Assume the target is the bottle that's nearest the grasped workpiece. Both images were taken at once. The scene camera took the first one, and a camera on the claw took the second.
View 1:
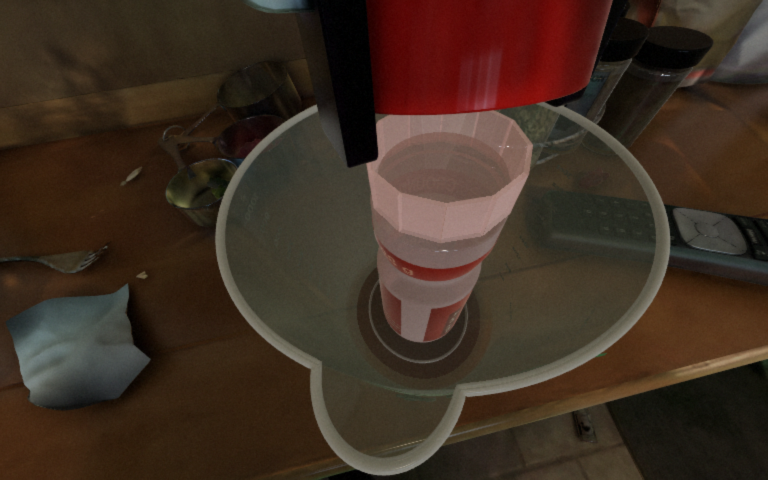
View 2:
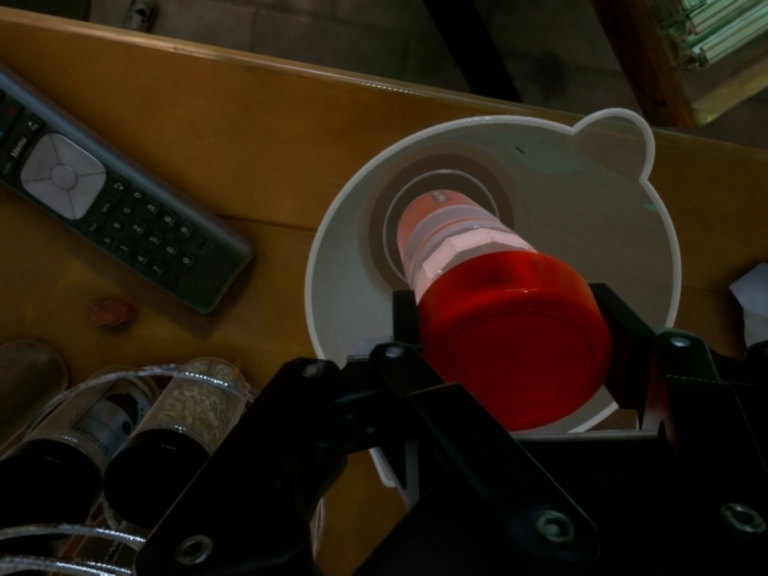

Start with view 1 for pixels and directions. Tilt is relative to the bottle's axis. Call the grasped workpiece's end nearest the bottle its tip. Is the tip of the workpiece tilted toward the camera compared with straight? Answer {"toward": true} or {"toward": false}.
{"toward": true}
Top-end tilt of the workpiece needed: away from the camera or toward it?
The top end needs tilting 18° toward the camera.
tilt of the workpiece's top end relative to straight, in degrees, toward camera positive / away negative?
-18°
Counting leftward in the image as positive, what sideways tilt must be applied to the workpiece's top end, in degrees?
-7°
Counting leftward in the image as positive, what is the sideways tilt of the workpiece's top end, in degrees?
7°
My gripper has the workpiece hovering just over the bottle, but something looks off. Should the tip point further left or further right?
Further left.
